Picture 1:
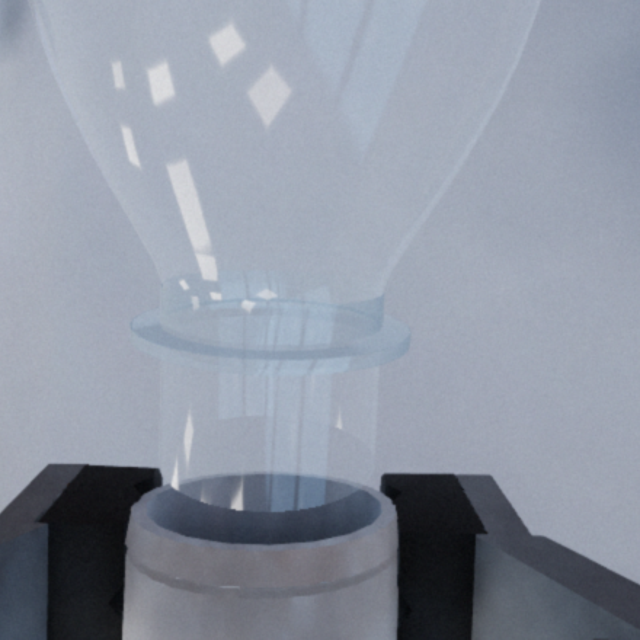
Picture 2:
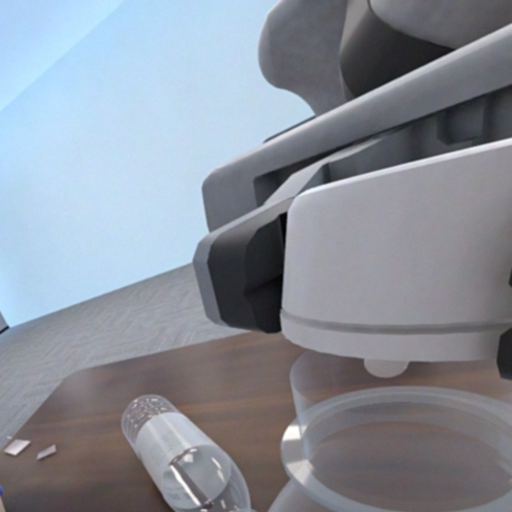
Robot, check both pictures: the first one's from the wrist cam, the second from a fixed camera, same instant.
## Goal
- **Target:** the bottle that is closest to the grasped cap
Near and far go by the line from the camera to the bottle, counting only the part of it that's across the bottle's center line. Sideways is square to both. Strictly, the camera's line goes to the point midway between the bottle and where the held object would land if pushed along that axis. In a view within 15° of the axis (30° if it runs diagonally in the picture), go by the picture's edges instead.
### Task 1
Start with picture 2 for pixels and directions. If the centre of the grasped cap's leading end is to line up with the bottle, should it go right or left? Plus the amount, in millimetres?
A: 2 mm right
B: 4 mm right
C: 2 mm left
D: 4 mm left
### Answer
C
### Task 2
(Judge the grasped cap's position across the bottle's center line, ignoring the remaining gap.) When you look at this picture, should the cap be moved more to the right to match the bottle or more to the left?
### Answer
left
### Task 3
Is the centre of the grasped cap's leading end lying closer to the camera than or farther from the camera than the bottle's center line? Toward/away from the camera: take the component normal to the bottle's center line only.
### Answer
Farther
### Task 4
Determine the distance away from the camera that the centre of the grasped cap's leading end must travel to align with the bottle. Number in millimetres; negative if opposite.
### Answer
-2
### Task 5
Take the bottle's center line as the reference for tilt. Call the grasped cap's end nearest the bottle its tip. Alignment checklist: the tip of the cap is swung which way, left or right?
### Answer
left
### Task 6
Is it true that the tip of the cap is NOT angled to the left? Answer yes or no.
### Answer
no
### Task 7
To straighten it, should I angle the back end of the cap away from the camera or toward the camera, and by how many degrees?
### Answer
Toward the camera, 10 degrees
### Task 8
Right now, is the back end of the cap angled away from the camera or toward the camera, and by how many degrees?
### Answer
Away from the camera, 10 degrees
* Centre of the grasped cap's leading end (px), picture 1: [265, 502]
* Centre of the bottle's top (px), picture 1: [272, 337]
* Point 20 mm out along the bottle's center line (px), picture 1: [266, 498]
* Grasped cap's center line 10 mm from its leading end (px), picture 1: [262, 594]
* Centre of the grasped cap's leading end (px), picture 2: [410, 322]
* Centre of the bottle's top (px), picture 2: [395, 439]
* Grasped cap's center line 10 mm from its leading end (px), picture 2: [426, 241]
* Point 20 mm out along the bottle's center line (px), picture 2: [394, 324]
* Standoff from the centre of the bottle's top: 19 mm
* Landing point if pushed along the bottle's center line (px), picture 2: [409, 431]
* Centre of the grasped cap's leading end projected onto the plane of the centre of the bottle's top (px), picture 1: [271, 343]
